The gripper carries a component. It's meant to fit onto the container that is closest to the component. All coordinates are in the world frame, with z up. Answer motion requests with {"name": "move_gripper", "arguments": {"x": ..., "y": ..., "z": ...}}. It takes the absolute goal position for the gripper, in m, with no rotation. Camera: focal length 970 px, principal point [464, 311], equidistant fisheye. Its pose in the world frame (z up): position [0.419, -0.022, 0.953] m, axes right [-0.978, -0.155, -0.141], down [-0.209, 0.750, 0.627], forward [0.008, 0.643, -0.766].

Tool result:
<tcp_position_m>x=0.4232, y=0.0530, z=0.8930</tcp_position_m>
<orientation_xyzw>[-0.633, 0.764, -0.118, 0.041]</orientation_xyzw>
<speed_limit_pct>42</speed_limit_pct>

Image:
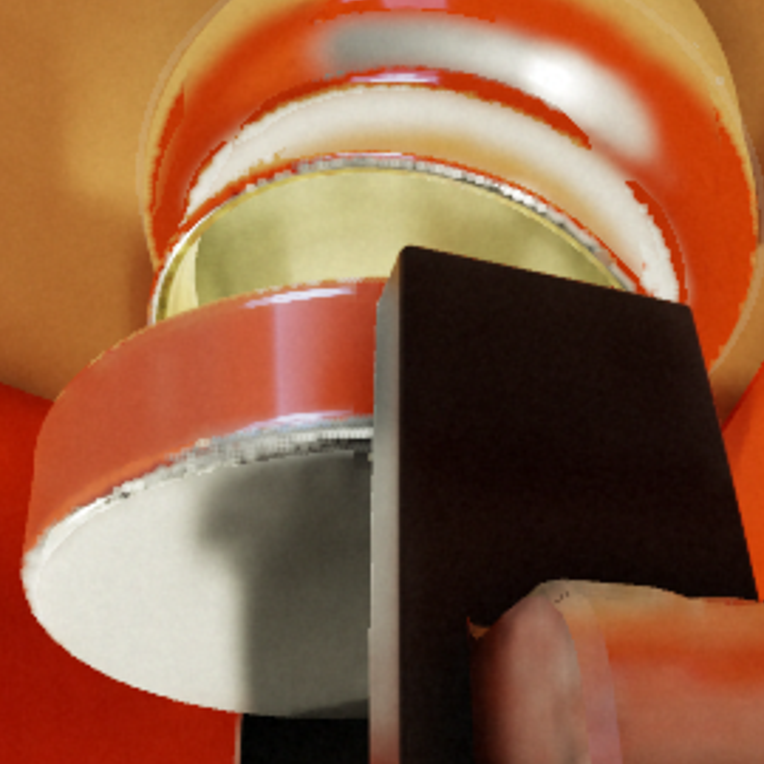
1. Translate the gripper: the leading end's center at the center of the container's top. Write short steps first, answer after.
Now at x=0.4232, y=0.0530, z=0.8930
Move by x=-0.0002, y=0.0008, z=-0.0152
x: 0.4232 - 0.0002 = 0.4230
y: 0.0530 + 0.0008 = 0.0538
z: 0.8930 - 0.0152 = 0.8778
=> {"name": "move_gripper", "arguments": {"x": 0.4230, "y": 0.0538, "z": 0.8778}}

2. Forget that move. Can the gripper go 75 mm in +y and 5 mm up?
{"name": "move_gripper", "arguments": {"x": 0.4232, "y": 0.1280, "z": 0.8980}}
